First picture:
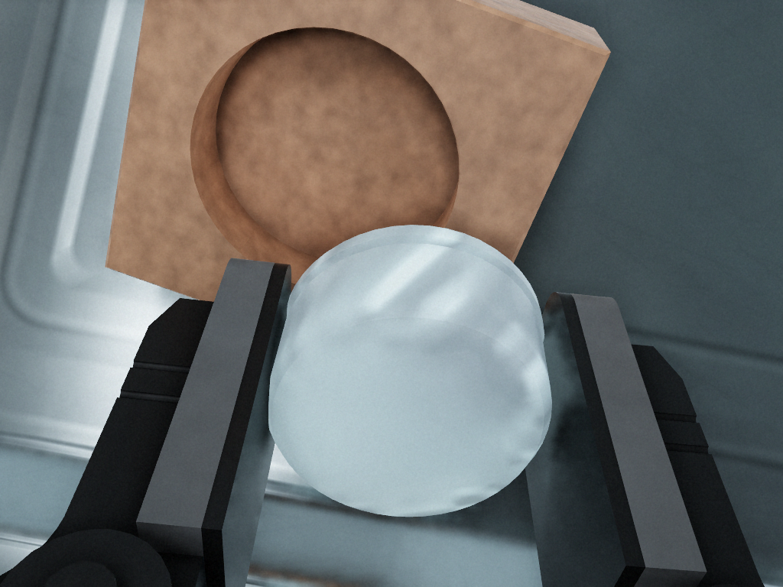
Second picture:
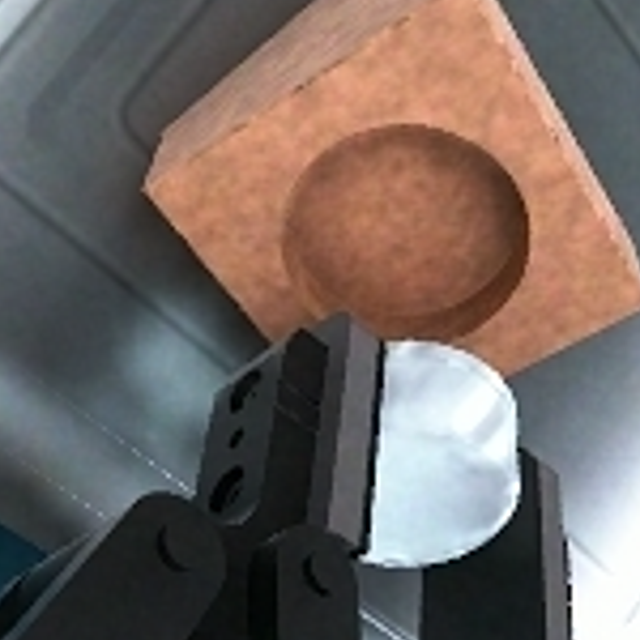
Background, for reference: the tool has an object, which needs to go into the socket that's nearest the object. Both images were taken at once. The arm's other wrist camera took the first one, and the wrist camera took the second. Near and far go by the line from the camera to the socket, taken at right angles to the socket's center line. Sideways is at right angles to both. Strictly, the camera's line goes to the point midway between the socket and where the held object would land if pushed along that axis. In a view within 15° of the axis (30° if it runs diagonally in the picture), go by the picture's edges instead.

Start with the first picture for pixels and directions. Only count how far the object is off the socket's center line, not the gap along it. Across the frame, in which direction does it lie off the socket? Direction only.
right

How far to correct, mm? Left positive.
18.8 mm

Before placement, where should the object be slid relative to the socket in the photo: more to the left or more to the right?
It should be slid more to the left.

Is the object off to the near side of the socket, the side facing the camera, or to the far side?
far

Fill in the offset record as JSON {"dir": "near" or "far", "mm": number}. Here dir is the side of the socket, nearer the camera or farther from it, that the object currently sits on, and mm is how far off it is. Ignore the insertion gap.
{"dir": "far", "mm": 10.3}

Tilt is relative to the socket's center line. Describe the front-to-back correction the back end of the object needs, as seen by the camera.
Leaning toward the camera

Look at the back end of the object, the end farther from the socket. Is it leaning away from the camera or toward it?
Away

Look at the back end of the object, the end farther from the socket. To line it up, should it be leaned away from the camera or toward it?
Toward it

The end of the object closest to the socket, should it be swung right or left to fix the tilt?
It should be swung right.
